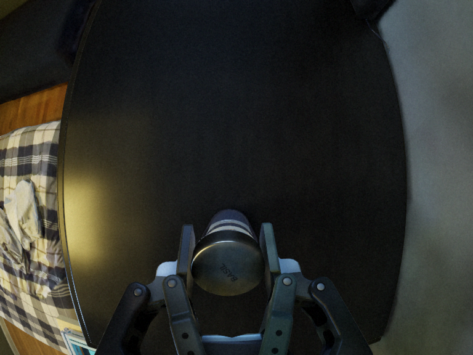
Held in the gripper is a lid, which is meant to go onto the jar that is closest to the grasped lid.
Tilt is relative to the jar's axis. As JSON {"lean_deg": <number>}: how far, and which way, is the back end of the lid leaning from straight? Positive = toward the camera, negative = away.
{"lean_deg": -19}
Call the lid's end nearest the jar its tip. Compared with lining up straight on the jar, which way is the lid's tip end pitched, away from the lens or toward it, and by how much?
Toward the lens, 19°
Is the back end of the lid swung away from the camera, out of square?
Yes
